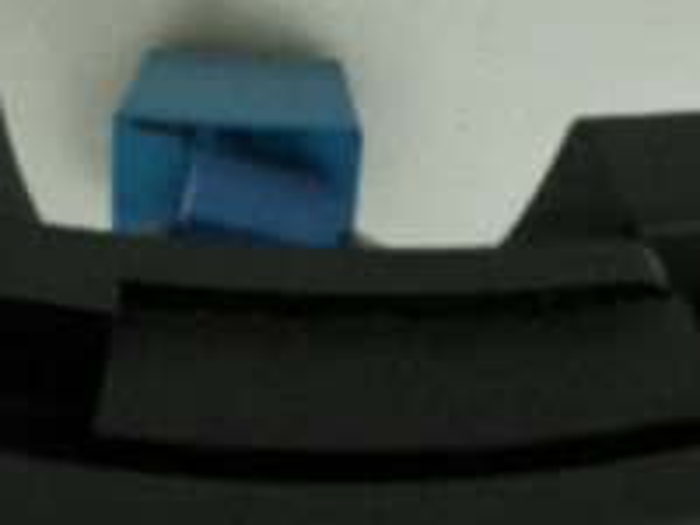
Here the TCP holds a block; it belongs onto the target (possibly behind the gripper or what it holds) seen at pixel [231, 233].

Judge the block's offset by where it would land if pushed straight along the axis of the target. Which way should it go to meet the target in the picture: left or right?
Left
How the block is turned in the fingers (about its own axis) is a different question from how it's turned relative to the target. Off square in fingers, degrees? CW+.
+12°
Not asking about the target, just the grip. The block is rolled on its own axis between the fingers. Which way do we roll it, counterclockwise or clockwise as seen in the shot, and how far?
Counterclockwise, 12°
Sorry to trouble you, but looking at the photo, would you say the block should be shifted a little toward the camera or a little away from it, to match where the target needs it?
away
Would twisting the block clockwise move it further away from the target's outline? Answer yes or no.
Yes
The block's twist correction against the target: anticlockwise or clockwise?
The twist correction is anticlockwise.
